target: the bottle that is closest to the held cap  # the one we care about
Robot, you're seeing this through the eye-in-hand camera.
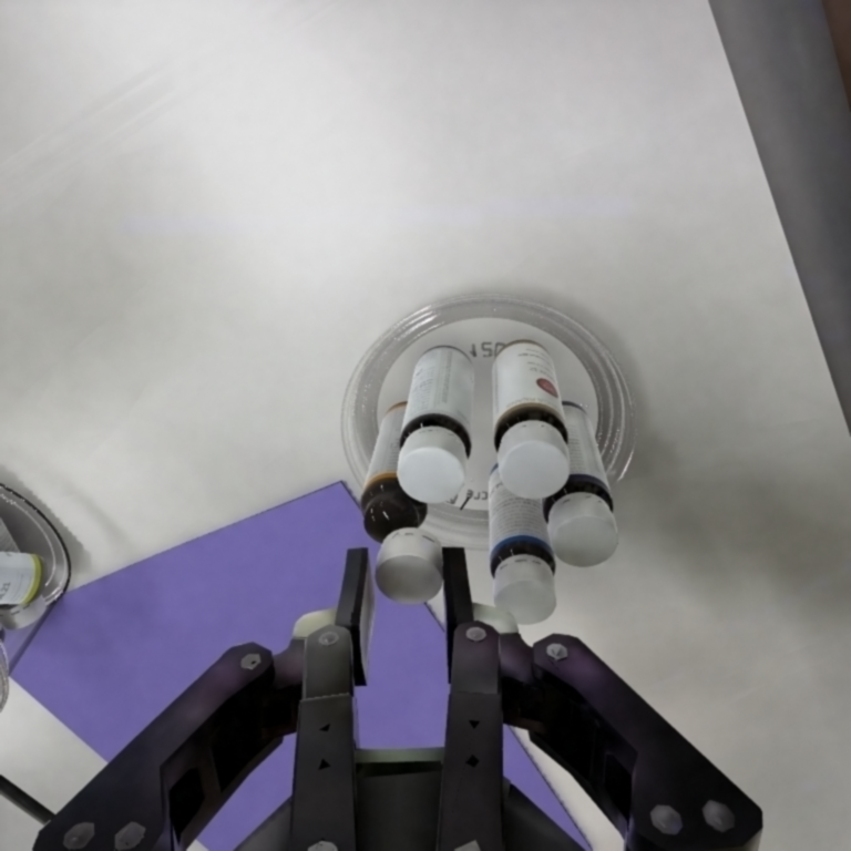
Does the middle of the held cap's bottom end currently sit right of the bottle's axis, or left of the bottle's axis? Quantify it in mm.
8.8 mm right
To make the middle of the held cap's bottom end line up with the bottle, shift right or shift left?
left
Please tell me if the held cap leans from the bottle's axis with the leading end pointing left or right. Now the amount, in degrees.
1° left
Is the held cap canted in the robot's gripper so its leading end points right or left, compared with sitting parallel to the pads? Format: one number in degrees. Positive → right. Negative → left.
5
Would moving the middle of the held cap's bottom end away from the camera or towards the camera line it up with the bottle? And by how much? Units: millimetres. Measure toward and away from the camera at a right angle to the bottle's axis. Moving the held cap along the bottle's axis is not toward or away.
2.5 mm towards
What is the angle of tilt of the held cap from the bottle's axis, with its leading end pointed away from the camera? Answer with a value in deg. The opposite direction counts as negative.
-1
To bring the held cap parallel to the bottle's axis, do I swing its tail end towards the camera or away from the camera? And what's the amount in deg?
1° towards
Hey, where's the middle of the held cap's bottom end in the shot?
(412,551)
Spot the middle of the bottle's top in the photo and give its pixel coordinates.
(390,524)
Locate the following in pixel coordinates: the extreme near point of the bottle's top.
(393,503)
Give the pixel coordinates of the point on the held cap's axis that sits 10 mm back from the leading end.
(409,572)
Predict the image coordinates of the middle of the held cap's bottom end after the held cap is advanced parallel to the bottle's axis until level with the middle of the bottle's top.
(414,534)
